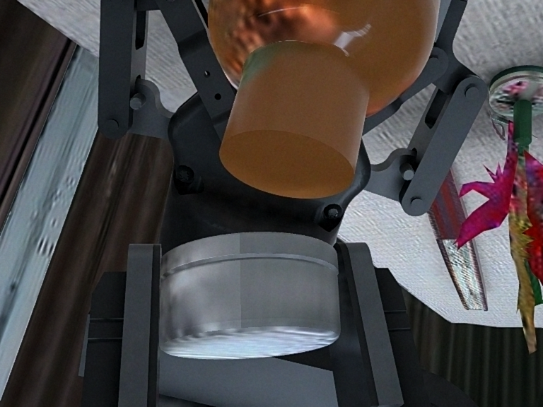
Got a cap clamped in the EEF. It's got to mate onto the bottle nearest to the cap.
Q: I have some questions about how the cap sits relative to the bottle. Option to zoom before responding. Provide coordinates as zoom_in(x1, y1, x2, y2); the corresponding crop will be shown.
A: zoom_in(100, 70, 420, 390)
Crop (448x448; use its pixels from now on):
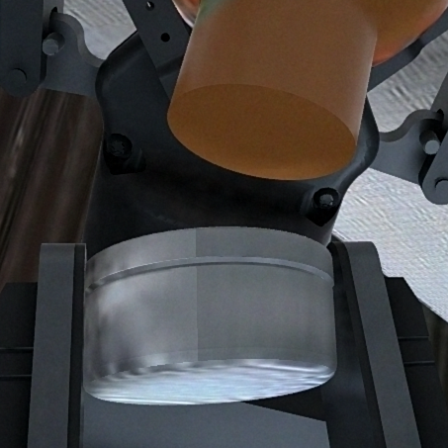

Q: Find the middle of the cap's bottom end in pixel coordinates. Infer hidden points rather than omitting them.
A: (208, 269)

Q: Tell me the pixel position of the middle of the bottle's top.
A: (260, 136)

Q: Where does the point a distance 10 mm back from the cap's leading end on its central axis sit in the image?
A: (211, 329)

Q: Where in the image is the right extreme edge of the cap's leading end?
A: (329, 264)

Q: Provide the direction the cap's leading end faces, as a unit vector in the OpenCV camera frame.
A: [-0.07, -0.92, 0.39]

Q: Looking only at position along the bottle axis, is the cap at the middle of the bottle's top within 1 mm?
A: no

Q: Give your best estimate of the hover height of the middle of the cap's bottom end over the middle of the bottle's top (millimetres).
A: 26.1 mm

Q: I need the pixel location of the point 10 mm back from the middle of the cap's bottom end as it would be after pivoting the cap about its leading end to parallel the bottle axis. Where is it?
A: (195, 327)

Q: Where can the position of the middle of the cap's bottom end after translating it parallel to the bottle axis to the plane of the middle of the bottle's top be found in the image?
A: (238, 131)

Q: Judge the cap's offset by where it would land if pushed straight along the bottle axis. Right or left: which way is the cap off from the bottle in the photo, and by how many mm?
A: Left, 4.1 mm

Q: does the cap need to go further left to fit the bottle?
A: no

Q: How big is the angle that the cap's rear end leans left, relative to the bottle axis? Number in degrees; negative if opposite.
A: -15

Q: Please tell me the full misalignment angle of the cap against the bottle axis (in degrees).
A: 15°
